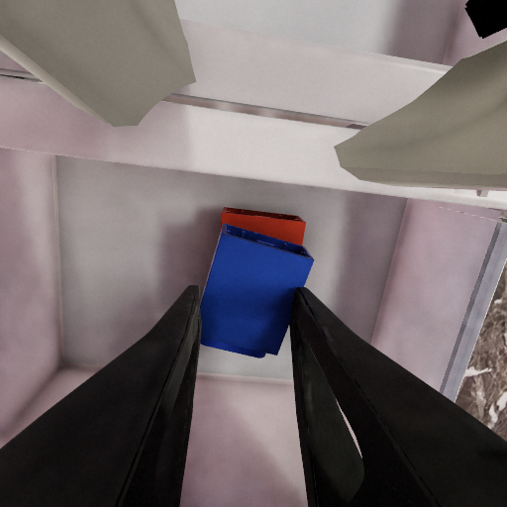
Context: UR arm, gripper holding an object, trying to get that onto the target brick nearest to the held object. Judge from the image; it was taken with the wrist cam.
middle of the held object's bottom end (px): (249, 280)
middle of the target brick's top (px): (258, 266)
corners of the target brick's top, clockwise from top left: (221, 211), (307, 222), (290, 315), (211, 308)
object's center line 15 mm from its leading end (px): (251, 297)
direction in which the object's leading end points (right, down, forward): [-0.06, -0.30, 0.95]
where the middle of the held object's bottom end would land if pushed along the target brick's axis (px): (249, 279)
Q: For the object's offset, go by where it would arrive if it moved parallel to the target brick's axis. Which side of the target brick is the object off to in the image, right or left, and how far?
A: Left, 4 mm
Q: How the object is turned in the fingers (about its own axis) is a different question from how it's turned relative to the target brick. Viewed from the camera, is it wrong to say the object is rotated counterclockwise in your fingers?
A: Yes
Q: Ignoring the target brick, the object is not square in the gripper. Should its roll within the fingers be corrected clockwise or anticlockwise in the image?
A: Anticlockwise
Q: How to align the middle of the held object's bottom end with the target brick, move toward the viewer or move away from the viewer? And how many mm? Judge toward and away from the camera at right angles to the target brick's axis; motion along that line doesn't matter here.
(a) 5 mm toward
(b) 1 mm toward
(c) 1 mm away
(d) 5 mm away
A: a
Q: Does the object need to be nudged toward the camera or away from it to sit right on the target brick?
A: Toward it
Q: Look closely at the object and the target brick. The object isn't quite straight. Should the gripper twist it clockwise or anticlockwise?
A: anticlockwise
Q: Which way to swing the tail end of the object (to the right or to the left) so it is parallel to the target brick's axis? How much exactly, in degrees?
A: left, 1°
